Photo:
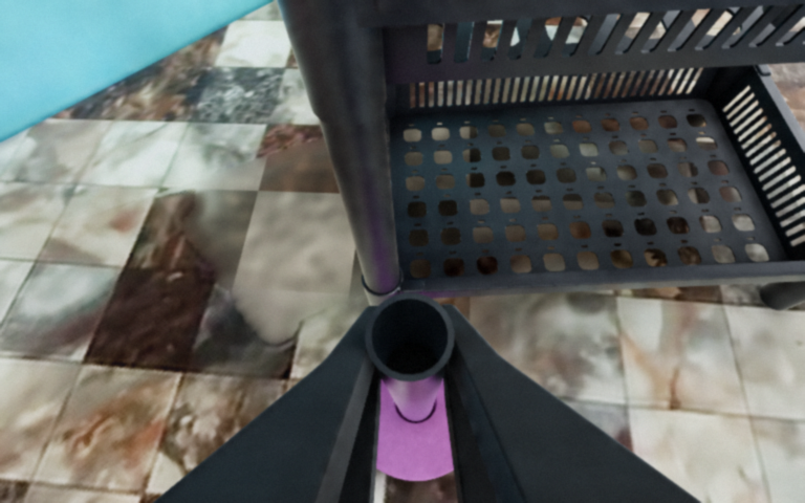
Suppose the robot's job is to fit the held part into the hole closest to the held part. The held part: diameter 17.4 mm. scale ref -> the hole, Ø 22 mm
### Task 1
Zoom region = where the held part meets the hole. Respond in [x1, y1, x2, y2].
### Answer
[360, 350, 470, 460]
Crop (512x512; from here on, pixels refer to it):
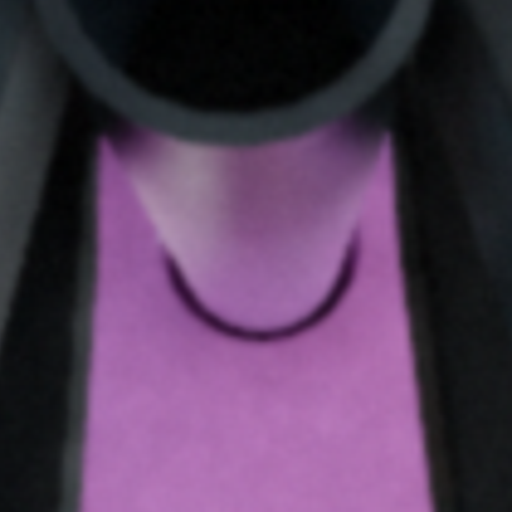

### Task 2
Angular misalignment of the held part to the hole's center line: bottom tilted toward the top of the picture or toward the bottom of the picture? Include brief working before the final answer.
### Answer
Bottom at (260, 243)
50 mm back along its center line: (255, 188)
If it were straight, that would be at (257, 164)
The difference has a component of 24.4 px toward the bottom of the picture
At about 12.27 px/mm, that's 24.4 / 12.27 = 2.0 mm
Its tail end leans asin(2.0 / 50) = 2° that way, so its bottom points toward the top of the picture
Final answer: Up

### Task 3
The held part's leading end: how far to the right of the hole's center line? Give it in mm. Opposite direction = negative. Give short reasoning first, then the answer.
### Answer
Bottom at (260, 243), hole at (259, 232)
Gap along the axis ≈ 3.2 mm
Pushed straight in, it lands at (260, 247)
Its miss has a component of 1.0 px to the right
Scale that way ≈ 9.19 px/mm
Offset = 1.0 / 9.19 = 0.1 mm
Final answer: +0.1

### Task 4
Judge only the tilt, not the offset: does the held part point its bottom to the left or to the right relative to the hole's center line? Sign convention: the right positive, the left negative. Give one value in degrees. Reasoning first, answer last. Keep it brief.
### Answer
Bottom at (260, 243)
50 mm back along its center line: (255, 188)
If it were straight, that would be at (257, 164)
The difference has a component of 2.0 px to the left
At about 11.84 px/mm, that's 2.0 / 11.84 = 0.2 mm
Its tail end leans asin(0.2 / 50) = 0° that way
Final answer: 0

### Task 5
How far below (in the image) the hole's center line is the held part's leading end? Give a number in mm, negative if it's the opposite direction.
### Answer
+1.6

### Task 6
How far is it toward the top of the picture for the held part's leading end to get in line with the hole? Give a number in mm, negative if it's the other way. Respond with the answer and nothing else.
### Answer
+1.6

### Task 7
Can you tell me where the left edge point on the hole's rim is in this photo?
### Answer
(158, 232)

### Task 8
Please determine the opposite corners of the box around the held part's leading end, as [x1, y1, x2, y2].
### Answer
[178, 158, 342, 331]

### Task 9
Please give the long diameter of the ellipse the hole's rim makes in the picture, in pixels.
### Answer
214 px

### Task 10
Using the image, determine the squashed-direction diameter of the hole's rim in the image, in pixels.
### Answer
202 px

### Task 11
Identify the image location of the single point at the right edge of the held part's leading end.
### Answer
(342, 242)

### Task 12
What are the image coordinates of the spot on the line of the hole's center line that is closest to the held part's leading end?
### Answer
(259, 228)

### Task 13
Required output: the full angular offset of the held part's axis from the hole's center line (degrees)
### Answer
2 deg
